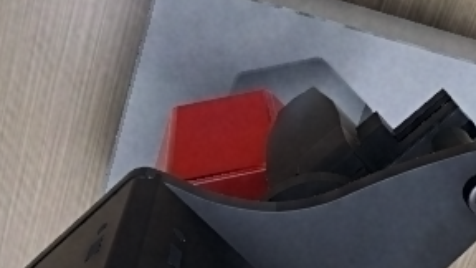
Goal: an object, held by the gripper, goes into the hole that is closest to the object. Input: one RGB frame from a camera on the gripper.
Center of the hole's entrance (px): (293, 131)
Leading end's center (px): (238, 170)
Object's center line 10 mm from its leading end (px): (240, 189)
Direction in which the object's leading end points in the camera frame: [-0.11, -0.37, 0.92]
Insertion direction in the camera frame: [-0.11, -0.37, 0.92]
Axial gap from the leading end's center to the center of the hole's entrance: 24.9 mm
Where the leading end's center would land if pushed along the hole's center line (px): (234, 129)
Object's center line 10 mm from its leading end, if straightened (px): (240, 189)
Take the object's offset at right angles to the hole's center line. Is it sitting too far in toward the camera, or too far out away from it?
Too far in toward the camera
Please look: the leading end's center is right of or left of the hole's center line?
Left
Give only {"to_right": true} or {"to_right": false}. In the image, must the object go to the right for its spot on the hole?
{"to_right": true}
